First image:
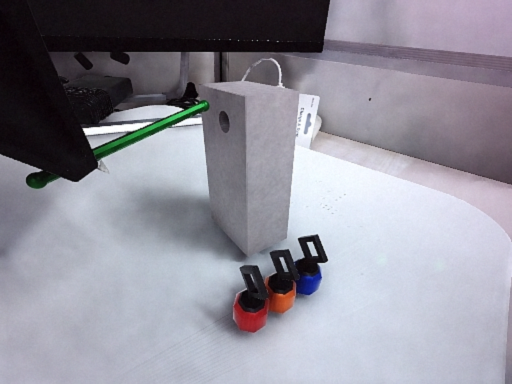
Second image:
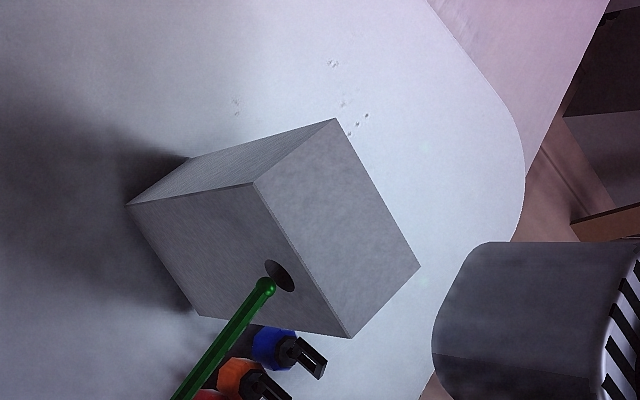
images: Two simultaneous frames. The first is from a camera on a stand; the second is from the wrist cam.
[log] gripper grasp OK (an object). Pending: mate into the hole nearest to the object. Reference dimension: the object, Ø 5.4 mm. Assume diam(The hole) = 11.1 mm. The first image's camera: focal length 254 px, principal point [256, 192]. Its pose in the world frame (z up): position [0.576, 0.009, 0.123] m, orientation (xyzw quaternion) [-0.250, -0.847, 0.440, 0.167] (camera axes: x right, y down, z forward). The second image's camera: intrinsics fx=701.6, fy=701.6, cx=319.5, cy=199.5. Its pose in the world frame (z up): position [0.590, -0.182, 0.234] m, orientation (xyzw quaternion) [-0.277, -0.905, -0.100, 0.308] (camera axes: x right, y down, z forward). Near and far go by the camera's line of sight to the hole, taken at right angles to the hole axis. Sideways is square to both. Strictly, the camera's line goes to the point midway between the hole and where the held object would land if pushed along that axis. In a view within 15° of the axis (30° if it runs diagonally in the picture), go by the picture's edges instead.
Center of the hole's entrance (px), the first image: [224, 121]
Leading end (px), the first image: [208, 104]
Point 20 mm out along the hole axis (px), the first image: [186, 127]
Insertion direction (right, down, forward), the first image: [0.82, -0.28, 0.50]
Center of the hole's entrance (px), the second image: [279, 275]
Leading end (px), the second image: [272, 278]
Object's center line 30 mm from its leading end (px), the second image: [197, 378]
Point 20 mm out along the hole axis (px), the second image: [225, 324]
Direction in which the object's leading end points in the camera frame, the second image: [0.59, -0.77, 0.25]
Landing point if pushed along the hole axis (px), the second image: [288, 263]
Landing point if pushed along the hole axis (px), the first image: [219, 102]
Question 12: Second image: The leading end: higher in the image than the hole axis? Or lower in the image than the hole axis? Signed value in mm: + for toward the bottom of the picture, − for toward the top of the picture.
-0.7
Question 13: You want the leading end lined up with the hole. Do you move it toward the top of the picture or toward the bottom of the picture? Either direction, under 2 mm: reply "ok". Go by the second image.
ok
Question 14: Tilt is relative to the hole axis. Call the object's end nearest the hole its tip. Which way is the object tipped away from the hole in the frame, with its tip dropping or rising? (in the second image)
rising
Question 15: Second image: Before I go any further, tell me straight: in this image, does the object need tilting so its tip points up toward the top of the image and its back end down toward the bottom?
No
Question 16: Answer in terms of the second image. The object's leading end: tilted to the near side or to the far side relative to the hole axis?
Near side
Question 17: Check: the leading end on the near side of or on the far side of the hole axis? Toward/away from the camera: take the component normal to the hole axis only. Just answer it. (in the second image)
Near side
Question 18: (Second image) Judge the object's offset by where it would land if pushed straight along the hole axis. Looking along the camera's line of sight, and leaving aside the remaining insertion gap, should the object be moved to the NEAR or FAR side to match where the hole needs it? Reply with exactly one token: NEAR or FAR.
FAR
